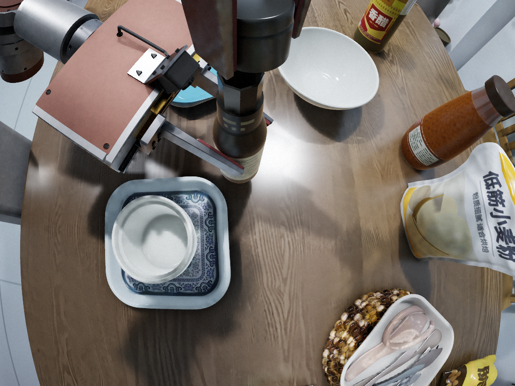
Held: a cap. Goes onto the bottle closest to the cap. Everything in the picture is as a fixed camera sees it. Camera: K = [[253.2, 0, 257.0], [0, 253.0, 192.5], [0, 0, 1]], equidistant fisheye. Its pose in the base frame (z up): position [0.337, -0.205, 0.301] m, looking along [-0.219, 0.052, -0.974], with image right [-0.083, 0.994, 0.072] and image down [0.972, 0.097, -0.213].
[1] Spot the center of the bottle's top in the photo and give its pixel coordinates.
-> (240, 72)
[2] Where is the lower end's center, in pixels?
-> (254, 48)
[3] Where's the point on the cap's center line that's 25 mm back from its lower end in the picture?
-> (254, 3)
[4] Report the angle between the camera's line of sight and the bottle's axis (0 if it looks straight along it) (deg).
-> 40 degrees
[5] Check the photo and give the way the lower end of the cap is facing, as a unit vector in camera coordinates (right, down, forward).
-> [-0.01, 0.26, 0.97]
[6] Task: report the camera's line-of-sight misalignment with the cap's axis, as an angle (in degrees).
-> 48 degrees
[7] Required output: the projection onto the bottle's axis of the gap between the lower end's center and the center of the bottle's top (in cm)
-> 2.51 cm
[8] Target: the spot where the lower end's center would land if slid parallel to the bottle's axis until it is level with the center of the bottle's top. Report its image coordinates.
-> (251, 81)
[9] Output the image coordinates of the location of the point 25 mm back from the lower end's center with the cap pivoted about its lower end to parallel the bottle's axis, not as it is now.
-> (258, 4)
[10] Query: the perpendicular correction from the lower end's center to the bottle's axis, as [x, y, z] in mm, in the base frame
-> [-5.3, -6.3, 0.0]
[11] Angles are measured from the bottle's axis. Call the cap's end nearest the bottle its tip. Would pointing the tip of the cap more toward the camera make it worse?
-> Yes
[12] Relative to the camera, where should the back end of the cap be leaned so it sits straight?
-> Toward the camera
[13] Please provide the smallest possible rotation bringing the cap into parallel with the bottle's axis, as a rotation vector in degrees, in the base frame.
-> [-4, 2, 0]
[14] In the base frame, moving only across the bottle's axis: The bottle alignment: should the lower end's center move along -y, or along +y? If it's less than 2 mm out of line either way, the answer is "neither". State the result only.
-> -y
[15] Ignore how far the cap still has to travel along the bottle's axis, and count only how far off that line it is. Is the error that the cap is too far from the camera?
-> No
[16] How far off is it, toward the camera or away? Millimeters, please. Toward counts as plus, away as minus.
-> +5.7 mm
